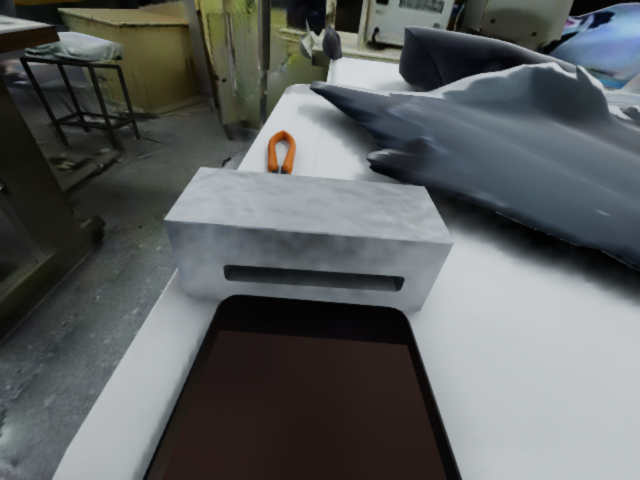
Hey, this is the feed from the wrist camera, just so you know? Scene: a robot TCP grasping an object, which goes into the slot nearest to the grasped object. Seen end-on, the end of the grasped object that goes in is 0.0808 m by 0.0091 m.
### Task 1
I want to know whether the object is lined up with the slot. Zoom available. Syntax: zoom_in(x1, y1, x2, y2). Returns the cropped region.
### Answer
zoom_in(160, 180, 460, 480)
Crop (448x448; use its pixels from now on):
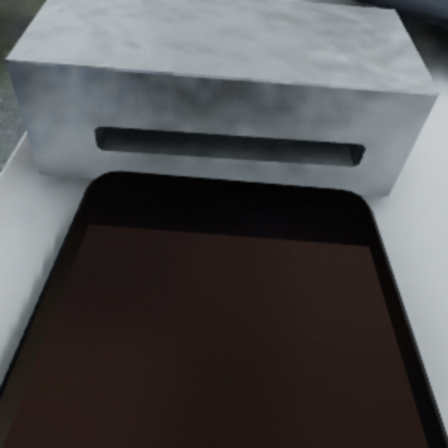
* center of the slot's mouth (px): (231, 147)
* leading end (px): (231, 188)
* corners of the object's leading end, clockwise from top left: (107, 166), (355, 187), (348, 208), (108, 189)
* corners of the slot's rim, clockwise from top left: (93, 125), (367, 144), (358, 167), (97, 150)
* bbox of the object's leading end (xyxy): [107, 166, 355, 208]
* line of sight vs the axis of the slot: 47 degrees
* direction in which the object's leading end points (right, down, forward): [0.01, -0.51, 0.86]
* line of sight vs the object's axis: 43 degrees
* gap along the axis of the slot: 10 mm
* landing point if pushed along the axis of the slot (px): (231, 163)
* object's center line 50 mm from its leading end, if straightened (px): (227, 377)
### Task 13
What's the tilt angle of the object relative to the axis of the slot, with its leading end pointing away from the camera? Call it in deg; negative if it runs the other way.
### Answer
9
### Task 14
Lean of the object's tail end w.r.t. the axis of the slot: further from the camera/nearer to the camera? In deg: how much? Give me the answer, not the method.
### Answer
nearer, 9 degrees
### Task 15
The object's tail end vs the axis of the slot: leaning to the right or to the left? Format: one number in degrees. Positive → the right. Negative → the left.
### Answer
-1
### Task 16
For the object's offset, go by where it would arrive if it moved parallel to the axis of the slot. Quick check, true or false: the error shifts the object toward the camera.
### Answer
False
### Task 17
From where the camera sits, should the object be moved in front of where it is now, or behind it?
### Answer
in front
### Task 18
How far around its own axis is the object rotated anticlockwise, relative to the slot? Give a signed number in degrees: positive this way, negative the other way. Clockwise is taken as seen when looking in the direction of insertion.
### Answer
0
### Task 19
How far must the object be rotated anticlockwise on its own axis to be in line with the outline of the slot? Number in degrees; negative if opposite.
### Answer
0
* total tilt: 9 degrees
